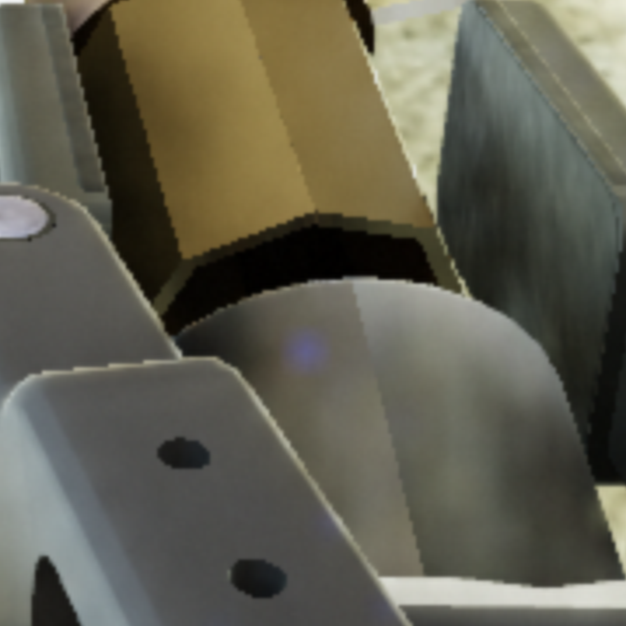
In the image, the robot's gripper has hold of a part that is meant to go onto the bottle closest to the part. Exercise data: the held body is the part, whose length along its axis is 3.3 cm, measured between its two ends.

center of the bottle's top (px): (296, 320)
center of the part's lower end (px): (328, 418)
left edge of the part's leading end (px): (111, 464)
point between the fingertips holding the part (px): (248, 102)
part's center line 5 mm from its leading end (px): (341, 478)
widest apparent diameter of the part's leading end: 456 px
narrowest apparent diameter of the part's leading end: 280 px
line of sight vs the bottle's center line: 57°
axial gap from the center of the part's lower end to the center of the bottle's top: 10.8 mm
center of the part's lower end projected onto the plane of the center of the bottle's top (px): (286, 292)
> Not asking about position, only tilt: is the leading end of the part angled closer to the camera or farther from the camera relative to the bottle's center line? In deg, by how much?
7° farther
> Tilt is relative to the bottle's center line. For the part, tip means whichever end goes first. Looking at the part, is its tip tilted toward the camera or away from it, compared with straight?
away
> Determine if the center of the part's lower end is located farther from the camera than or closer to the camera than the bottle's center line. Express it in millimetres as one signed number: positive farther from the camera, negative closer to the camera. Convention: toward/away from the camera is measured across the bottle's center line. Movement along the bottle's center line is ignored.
-3.9
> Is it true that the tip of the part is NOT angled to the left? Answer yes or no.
yes
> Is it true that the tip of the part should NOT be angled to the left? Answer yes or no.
no
